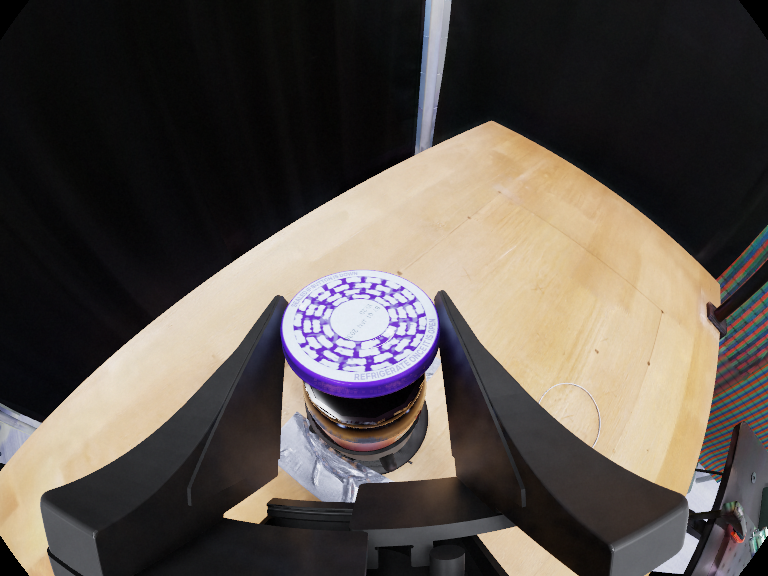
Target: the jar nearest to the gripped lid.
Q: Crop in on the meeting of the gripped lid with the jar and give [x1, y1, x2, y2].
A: [180, 210, 480, 510]
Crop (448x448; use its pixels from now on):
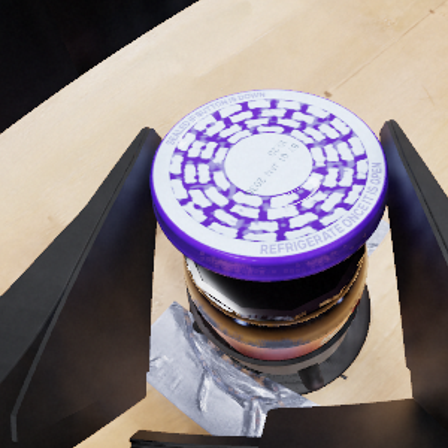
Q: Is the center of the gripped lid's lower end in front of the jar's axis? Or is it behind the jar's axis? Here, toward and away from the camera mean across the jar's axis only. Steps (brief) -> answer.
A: Bottom at [269, 180], jar at [272, 224]
Gap along the axis ≈ 20.2 mm
Pushed straight on, it lands at [271, 208]
Its miss has a component of 15.9 px away from the viewer
Scale that way ≈ 2.91 px/mm
Offset = 15.9 / 2.91 = 5.5 mm
Answer: behind
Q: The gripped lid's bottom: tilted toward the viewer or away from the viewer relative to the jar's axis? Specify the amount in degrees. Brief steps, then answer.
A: If it were straight, the gripped lid would be seen about 27° from end-on
It's seen about 43° from end-on
Its rear end leans 43 - 27 = 16° away from the viewer, so its bottom points toward the viewer
Answer: toward, 16°
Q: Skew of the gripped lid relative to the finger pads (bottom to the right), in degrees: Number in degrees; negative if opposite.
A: -1
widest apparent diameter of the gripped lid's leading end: 235 px
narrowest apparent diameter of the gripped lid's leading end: 176 px
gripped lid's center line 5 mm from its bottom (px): [268, 167]
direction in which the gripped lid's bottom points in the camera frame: [-0.02, 0.77, 0.64]
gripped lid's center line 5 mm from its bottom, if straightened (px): [268, 171]
